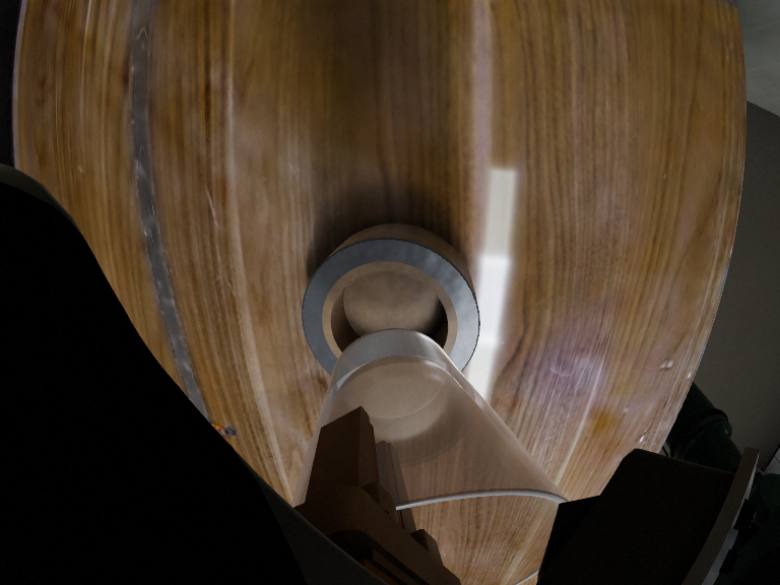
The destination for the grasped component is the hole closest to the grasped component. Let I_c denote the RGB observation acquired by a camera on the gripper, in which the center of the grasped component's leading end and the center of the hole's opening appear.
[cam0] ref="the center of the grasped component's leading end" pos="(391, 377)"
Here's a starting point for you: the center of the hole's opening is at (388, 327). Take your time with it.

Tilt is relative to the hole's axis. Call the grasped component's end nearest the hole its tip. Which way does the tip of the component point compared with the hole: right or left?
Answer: Left
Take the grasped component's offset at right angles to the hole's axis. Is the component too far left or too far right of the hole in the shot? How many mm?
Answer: Right, 8.5 mm
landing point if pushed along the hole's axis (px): (399, 339)
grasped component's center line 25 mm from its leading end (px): (397, 409)
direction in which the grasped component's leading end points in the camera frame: [-0.11, -0.40, 0.91]
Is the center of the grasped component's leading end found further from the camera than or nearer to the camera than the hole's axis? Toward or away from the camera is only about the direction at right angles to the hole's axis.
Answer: further
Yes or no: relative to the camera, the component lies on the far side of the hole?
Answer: Yes
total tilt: 14°
